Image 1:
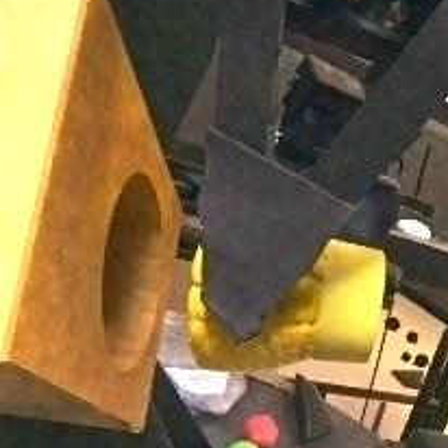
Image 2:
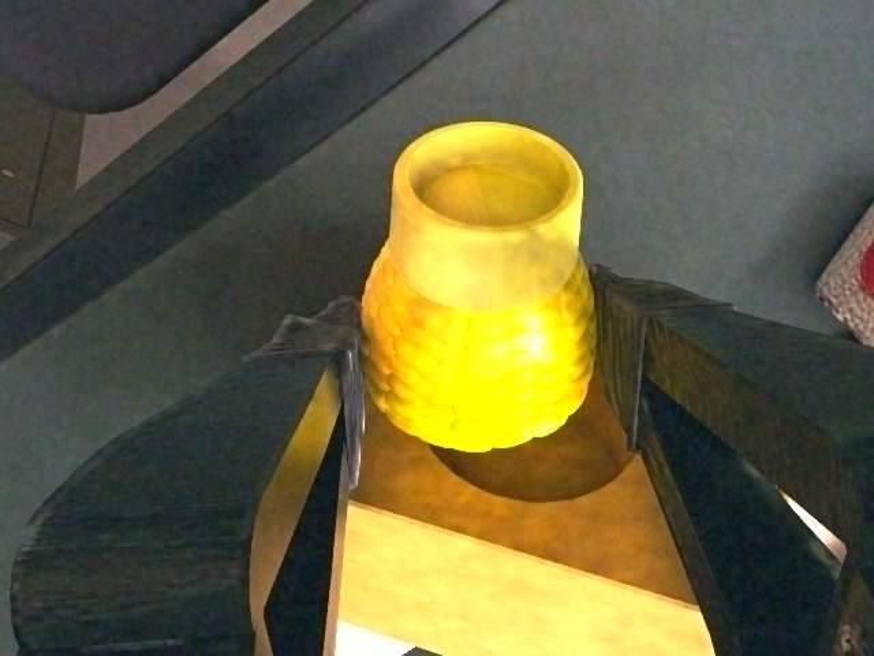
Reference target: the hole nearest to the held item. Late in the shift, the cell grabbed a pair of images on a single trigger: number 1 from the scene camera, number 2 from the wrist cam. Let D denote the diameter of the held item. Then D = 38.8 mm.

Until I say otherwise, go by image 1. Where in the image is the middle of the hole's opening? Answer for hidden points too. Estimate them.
(136, 275)
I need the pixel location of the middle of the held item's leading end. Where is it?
(204, 283)
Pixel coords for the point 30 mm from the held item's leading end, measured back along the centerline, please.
(336, 302)
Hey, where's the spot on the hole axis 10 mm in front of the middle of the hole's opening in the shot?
(185, 282)
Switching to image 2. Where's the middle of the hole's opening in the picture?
(529, 406)
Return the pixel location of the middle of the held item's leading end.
(474, 363)
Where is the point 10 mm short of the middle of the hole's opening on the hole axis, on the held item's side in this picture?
(535, 368)
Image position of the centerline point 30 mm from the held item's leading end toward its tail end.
(484, 224)
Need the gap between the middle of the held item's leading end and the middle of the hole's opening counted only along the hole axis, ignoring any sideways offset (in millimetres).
12 mm
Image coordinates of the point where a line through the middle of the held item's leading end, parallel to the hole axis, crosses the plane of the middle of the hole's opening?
(470, 408)
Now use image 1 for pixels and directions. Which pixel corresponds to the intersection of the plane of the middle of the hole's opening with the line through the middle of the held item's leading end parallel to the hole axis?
(150, 274)
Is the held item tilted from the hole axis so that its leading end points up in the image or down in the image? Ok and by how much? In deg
Down, 1 degree
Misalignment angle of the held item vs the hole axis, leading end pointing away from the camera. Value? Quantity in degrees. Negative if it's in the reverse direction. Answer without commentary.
0
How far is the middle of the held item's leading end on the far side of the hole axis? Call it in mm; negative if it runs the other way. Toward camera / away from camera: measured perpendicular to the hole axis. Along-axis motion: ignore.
11
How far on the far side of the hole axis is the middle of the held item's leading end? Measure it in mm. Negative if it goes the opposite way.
11
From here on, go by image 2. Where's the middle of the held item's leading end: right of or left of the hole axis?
Left
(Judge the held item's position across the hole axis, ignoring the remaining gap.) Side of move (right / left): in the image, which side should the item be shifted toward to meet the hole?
Right
